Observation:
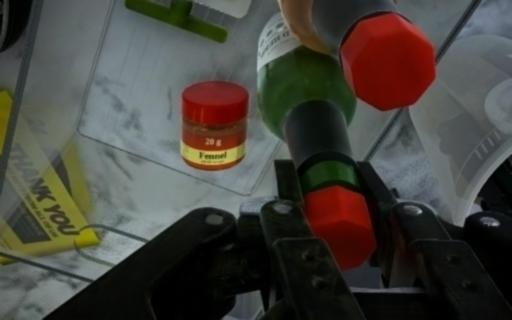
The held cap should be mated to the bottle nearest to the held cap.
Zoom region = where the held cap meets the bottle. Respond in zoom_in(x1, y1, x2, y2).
zoom_in(260, 140, 380, 260)
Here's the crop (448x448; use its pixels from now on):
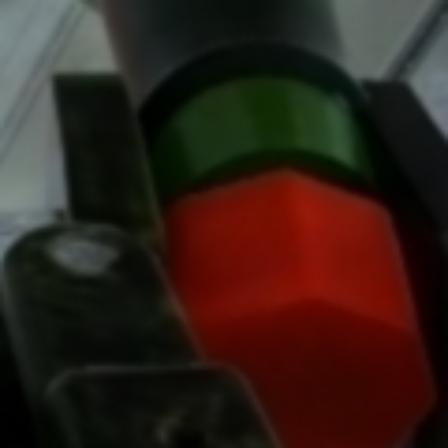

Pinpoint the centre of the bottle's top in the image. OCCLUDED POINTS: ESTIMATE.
(273, 242)

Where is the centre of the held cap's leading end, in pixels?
(264, 279)

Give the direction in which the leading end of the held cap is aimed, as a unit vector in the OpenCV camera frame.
[-0.02, -0.59, 0.81]

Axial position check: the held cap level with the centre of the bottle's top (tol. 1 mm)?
No

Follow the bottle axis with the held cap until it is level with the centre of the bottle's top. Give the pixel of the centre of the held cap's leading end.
(258, 250)

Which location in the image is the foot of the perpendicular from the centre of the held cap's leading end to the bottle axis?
(281, 271)

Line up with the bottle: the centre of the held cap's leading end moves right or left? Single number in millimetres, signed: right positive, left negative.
1.5

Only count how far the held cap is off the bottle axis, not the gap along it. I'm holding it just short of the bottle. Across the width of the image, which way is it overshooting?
To the left.

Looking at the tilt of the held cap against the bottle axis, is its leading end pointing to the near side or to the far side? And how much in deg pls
4.6 degrees to the near side

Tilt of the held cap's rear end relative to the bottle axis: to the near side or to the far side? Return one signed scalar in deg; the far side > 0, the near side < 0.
4.6

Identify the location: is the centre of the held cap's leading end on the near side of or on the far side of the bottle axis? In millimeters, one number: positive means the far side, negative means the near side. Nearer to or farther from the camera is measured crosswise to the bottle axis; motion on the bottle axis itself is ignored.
0.5
